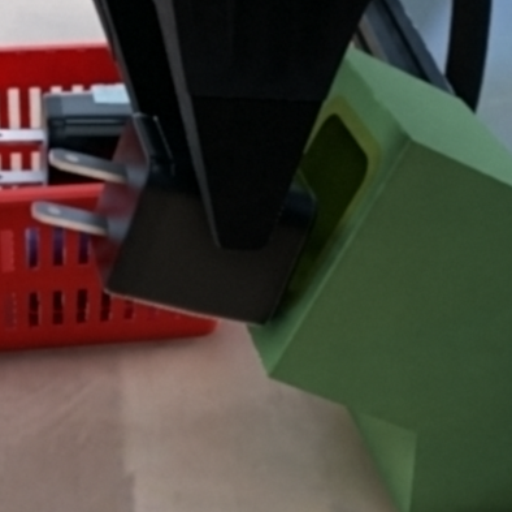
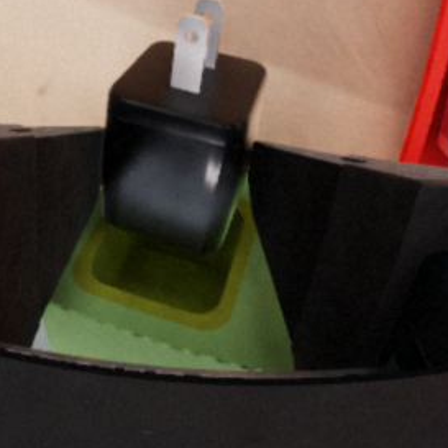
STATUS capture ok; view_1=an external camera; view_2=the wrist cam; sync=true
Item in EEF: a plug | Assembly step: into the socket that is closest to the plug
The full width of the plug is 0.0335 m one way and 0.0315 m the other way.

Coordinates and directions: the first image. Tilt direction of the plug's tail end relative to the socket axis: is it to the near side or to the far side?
Far side
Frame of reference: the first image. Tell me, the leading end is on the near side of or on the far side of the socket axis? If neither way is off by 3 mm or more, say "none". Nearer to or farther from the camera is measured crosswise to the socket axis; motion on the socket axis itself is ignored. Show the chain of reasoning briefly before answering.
The first image: leading end at [283, 239], socket at [313, 199]
The second image: leading end at [175, 205], socket at [170, 243]
Let g be the gap along the axis, d the offset away from the first image's camera, and s the offset downward in the first image
s ≈ 10.6 mm
In the first image it looks 2.6 mm out along the axis: 0.91 g + 0.42 d - 0.01 s = 2.6
In the second image it looks 0.0 mm across the axis (right is positive): 1.0 d - 0.08 s = 0.0
Solving: g = 2.6 mm, d = 0.8 mm
So: none
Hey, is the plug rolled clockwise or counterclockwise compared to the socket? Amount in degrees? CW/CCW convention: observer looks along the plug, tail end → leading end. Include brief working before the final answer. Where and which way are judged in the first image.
Across its leading end, its midline runs from [258, 298] to [308, 177]
Matched to the socket, that would run from [258, 299] to [308, 177]
So it's rolled about 1° clockwise
So: 1° clockwise
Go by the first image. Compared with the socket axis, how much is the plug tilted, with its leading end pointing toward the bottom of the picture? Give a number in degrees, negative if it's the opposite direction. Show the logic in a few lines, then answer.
Leading end at [283, 239]
50 mm back along its center line: [68, 189]
If it were straight, that would be at [82, 155]
The difference has a component of 36.5 px toward the bottom of the picture
At about 4.77 px/mm, that's 36.5 / 4.77 = 7.7 mm
Its tail end leans asin(7.7 / 50) = 9° that way, so its leading end points toward the top of the picture
So: -9
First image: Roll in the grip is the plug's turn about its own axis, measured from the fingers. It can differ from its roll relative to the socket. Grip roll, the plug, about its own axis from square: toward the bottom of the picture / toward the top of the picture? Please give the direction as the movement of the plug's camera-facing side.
Down
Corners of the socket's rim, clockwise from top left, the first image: [332, 106], [374, 164], [292, 299], [259, 231]
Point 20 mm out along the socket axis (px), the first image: [236, 166]
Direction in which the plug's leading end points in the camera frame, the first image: [0.92, 0.22, 0.32]
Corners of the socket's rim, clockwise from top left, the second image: [135, 179], [248, 210], [214, 319], [83, 276]
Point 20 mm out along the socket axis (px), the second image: [176, 194]
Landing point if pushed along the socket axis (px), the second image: [174, 211]
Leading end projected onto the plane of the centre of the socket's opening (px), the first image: [292, 243]
